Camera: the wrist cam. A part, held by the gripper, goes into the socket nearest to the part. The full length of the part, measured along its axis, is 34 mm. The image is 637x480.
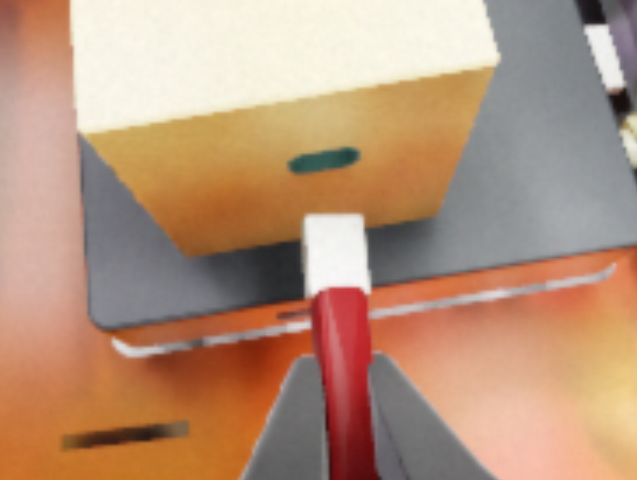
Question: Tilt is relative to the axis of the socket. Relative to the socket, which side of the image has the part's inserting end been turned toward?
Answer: Right
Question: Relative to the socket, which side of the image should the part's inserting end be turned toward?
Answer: Left
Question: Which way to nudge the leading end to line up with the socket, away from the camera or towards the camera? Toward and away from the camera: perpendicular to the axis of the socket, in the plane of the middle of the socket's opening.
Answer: Towards
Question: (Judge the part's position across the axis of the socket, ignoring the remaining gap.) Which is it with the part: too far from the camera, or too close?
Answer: Too far from the camera, 4 mm.
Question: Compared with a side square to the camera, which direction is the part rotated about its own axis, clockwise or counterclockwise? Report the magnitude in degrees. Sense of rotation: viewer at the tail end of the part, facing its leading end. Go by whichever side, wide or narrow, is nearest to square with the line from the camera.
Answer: Hard to tell from this view: probably between 32° clockwise and 4° clockwise. I'd look again from closer, or from another side.
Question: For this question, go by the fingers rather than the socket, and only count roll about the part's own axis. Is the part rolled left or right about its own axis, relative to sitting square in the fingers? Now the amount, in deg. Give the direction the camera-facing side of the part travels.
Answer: Hard to tell from this view: somewhere between 2° left and 27° right. A closer look or another angle would help.
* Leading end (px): x=331, y=218
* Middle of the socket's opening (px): x=324, y=161
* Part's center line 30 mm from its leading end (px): x=351, y=460
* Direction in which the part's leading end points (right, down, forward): [-0.05, -0.92, 0.39]
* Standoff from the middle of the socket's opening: 7 mm
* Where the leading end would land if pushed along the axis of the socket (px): x=322, y=170
